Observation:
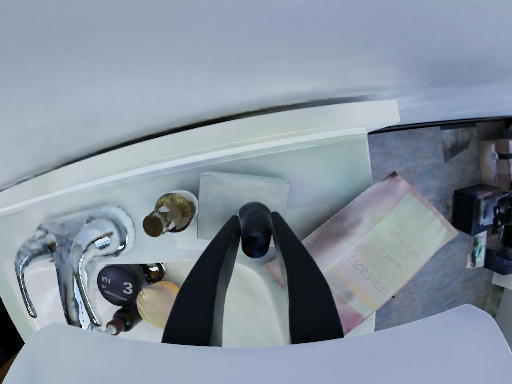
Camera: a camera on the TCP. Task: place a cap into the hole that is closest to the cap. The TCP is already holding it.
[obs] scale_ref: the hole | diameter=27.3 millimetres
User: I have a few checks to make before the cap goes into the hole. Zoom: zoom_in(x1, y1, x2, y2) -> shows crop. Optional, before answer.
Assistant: zoom_in(220, 170, 320, 270)
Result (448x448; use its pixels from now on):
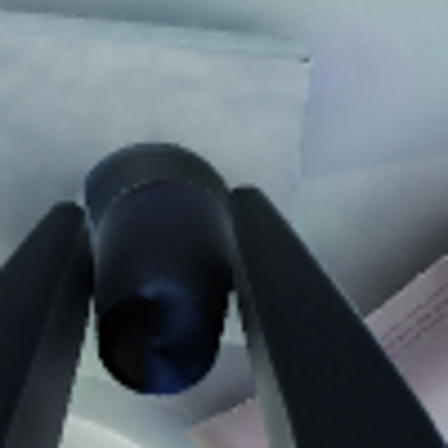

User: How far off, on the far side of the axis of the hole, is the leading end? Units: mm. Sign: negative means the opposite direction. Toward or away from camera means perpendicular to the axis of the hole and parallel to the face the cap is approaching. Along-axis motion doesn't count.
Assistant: 1.9

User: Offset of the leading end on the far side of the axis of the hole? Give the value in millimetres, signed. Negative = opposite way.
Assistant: 1.9

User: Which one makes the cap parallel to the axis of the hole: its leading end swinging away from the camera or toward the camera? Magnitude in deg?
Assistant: away, 6.6 degrees

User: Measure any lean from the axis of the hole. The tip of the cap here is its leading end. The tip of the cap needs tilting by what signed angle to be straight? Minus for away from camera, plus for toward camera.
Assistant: -6.6°
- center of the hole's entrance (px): [154, 222]
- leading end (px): [166, 243]
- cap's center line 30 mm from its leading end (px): [159, 327]
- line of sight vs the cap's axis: 23.0 degrees
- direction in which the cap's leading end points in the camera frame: [0.04, -0.27, 0.96]

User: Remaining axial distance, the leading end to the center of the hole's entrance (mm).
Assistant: Can't tell exactly from this far: roughly 2 to 22 mm. A closer look would help.
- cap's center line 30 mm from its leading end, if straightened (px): [162, 304]
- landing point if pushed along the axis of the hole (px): [166, 234]
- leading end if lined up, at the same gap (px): [153, 231]
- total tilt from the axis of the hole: 6.6 degrees
